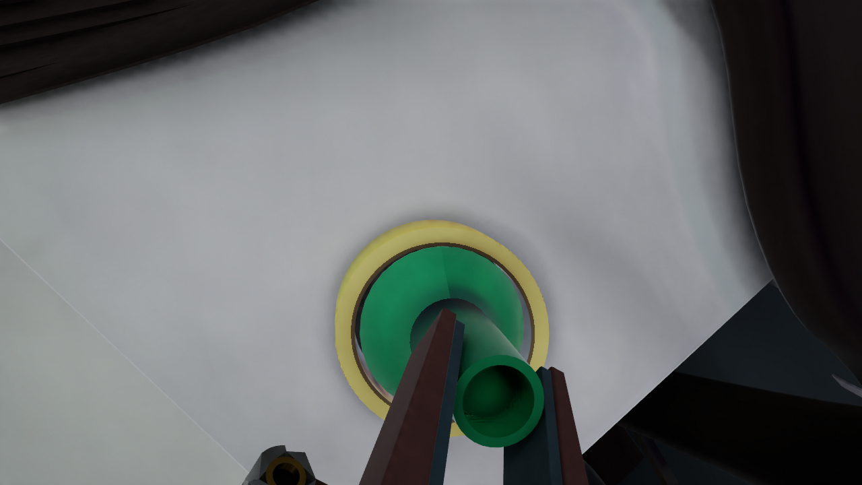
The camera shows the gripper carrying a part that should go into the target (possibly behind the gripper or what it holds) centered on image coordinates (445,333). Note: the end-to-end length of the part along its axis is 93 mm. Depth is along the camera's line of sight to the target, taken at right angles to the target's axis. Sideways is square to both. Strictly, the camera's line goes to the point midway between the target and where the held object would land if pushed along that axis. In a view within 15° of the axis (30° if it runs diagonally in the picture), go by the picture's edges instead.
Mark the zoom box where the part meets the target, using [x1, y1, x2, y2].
[260, 125, 620, 485]
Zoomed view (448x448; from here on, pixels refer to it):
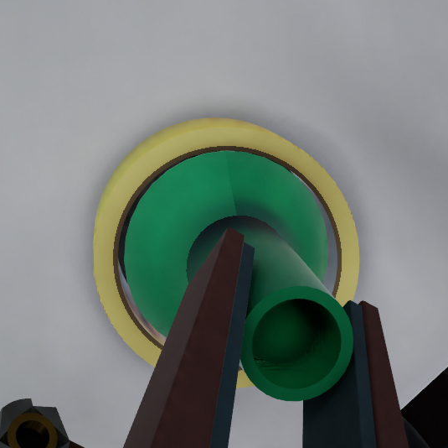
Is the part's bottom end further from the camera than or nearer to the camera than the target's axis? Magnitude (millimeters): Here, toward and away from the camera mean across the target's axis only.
Nearer, 5 mm
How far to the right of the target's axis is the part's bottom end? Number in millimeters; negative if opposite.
0
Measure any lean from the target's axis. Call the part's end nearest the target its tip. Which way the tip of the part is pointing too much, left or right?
It points too much to the left.
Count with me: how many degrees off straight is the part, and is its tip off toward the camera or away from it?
2 degrees, away from the camera.
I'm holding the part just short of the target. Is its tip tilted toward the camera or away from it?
Away from the camera.
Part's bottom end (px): (226,252)
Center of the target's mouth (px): (230,259)
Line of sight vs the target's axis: 17°
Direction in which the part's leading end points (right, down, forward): [-0.12, -0.04, 0.99]
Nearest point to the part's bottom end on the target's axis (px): (233,263)
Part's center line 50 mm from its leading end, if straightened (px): (252,300)
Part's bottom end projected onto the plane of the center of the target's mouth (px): (224,248)
